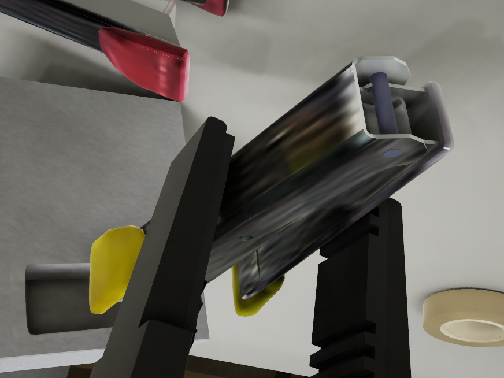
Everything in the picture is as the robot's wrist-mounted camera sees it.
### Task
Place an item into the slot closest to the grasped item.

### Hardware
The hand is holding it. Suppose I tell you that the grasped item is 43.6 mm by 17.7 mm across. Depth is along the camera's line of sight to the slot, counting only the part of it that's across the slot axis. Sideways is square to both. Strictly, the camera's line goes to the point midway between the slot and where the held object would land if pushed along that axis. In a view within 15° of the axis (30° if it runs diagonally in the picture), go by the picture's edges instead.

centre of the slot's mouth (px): (106, 295)
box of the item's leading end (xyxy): [86, 241, 253, 320]
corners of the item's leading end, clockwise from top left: (89, 241), (248, 255), (253, 320), (86, 314)
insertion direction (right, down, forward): [-0.54, 0.37, 0.76]
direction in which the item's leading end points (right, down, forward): [-0.47, 0.41, 0.78]
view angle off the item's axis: 26 degrees
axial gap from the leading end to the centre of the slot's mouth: 0.032 m
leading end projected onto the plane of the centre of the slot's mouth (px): (127, 307)

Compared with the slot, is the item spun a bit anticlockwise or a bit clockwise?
clockwise

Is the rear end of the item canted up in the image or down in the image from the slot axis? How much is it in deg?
up, 4 degrees

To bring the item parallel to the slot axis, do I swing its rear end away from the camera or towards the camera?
away

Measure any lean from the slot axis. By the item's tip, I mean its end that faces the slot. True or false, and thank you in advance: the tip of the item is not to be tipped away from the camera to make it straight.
True

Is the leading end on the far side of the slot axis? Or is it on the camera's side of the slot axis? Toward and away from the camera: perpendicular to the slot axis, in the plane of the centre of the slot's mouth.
far side

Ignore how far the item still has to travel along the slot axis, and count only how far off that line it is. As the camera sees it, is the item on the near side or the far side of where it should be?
the far side

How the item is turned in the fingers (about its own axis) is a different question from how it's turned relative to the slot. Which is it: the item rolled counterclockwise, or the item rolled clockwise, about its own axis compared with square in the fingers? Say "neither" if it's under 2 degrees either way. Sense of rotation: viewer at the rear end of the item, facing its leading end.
counterclockwise
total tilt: 5 degrees
